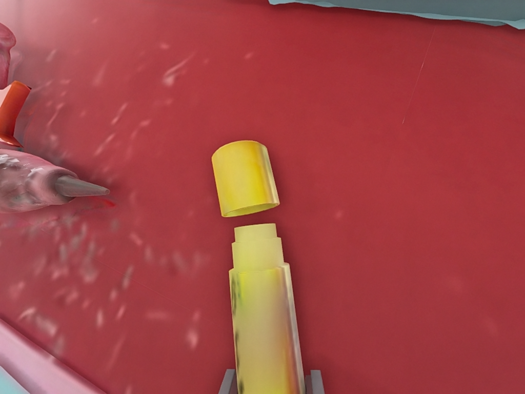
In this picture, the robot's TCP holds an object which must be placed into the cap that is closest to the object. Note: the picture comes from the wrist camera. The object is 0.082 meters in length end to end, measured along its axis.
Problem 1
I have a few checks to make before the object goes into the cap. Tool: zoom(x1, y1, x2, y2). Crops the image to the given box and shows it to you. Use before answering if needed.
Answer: zoom(100, 84, 410, 394)
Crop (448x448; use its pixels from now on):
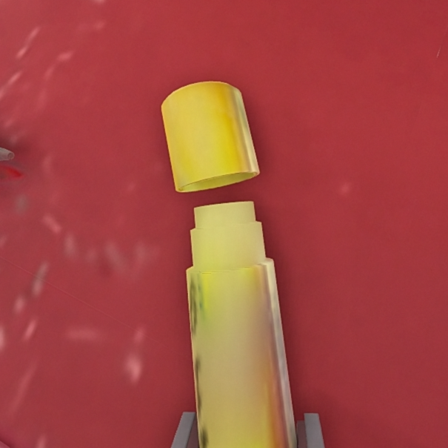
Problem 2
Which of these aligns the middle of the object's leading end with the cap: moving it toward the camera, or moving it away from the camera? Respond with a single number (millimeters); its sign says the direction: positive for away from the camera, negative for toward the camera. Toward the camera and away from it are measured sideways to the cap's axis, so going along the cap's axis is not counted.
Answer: -2.2
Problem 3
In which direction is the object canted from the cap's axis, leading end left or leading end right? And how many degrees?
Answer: right, 6°
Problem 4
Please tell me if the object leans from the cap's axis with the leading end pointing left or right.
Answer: right
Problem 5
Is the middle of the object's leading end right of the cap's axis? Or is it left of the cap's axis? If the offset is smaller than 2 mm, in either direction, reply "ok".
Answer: ok
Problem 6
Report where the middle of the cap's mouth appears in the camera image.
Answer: [218, 182]
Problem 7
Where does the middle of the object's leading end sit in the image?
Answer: [223, 205]
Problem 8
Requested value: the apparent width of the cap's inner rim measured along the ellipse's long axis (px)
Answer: 74 px
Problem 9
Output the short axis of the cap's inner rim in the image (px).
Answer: 10 px
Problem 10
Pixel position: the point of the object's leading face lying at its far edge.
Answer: [224, 206]
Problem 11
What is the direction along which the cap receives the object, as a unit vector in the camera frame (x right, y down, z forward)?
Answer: [-0.21, -0.96, 0.18]
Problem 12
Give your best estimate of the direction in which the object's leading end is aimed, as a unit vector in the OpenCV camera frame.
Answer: [-0.11, -0.98, 0.19]
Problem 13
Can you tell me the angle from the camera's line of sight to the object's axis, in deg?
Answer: 87°
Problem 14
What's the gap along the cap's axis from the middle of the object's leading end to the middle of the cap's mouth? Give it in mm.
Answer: 6.6 mm
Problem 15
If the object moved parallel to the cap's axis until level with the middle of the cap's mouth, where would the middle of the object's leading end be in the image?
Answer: [219, 182]
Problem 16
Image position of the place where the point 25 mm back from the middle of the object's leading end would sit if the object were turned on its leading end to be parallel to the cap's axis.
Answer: [242, 295]
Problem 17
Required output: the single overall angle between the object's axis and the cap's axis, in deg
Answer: 6°
